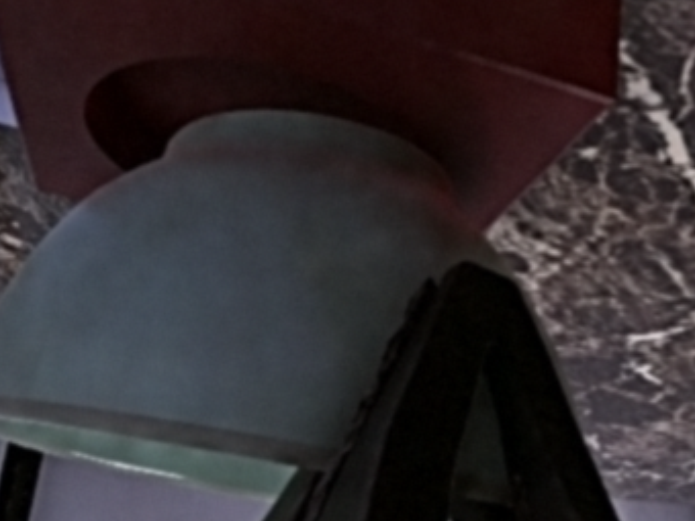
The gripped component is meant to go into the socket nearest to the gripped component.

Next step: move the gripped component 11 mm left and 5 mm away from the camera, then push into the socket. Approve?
No. Swing the gripped component's tail end 3 degrees left and 3 degrees towards the camera, pivoting on its leading end. Then make that move, and slide it straight in.
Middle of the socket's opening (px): (259, 159)
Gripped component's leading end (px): (309, 174)
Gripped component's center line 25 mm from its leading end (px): (289, 293)
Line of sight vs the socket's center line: 64 degrees
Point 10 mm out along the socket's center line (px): (248, 202)
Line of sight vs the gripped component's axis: 67 degrees
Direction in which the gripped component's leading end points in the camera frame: [0.12, -0.95, 0.28]
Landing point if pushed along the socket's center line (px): (312, 160)
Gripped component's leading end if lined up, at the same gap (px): (256, 172)
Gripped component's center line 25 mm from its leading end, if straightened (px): (283, 290)
